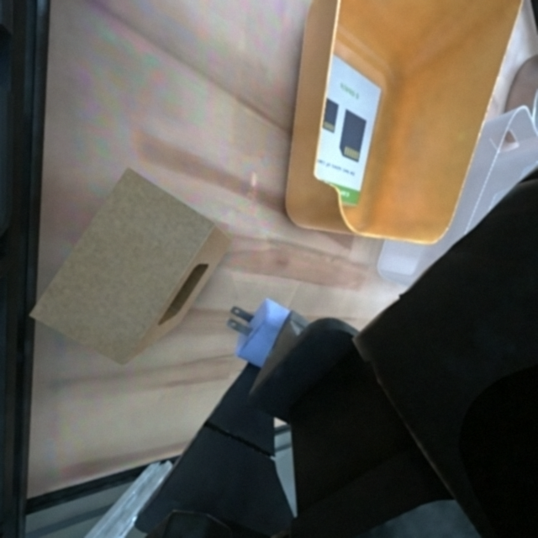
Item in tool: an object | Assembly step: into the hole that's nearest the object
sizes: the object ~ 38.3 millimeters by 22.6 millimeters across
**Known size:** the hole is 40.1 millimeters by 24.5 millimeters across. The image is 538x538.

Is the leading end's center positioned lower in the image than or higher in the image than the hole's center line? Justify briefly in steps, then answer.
Leading end at [230, 314], hole at [186, 291]
Gap along the axis ≈ 29.3 mm
Pushed straight in, it lands at [189, 289]
Its miss has a component of 3.4 px toward the top of the picture
Scale that way ≈ 1.77 px/mm
Offset = 3.4 / 1.77 = 1.9 mm
=> higher
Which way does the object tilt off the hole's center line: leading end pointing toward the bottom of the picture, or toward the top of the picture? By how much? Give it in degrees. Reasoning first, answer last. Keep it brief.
Leading end at [230, 314]
30 mm back along its center line: [268, 334]
If it were straight, that would be at [269, 338]
The difference has a component of 2.6 px toward the top of the picture
At about 1.61 px/mm, that's 2.6 / 1.61 = 1.6 mm
Its rear end leans asin(1.6 / 30) = 3° that way, so its leading end points toward the bottom of the picture
=> 3° down
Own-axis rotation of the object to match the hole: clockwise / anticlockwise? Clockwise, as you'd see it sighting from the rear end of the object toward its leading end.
clockwise
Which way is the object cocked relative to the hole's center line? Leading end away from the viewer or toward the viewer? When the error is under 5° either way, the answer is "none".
toward
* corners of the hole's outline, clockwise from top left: [196, 263], [210, 263], [178, 313], [154, 328]
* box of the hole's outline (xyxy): [154, 263, 210, 328]
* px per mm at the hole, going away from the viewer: 0.4
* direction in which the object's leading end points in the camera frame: [-0.82, -0.52, -0.23]
